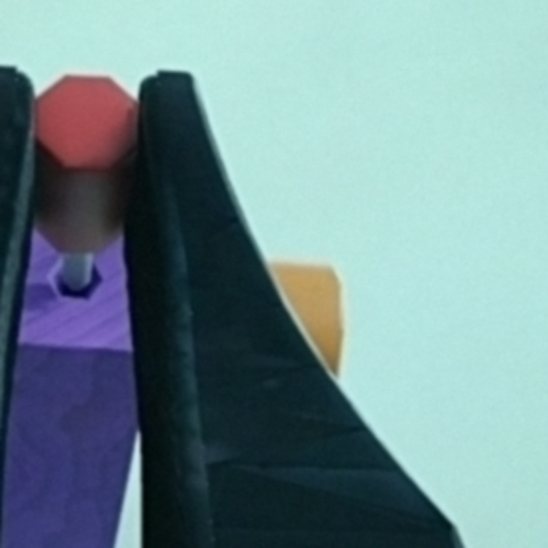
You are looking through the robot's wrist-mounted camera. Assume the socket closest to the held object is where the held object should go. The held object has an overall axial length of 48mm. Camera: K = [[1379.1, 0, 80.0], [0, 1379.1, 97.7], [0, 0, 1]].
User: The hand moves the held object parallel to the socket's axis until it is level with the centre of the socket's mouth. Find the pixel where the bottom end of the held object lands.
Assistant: [75, 288]
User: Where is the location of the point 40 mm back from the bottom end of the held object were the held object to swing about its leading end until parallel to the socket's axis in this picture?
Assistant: [87, 131]
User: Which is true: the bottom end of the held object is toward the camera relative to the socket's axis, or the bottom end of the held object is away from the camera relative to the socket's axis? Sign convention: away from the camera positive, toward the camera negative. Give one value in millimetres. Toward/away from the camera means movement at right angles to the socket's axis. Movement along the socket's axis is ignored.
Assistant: -1.8
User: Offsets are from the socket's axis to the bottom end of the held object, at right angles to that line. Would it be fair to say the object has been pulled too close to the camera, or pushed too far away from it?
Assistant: pulled
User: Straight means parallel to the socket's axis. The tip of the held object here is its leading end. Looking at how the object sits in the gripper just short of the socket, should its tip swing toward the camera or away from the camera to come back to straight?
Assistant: Its tip should swing 4° toward the camera.
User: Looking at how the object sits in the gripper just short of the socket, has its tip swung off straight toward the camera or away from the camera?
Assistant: Its tip has swung 4° away from the camera.
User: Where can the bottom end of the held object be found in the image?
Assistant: [75, 283]
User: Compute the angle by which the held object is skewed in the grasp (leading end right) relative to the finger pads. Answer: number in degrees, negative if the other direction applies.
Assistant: 0
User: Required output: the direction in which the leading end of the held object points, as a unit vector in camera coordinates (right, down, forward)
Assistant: [-0.03, 0.51, 0.86]
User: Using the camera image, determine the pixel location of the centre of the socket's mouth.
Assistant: [74, 277]
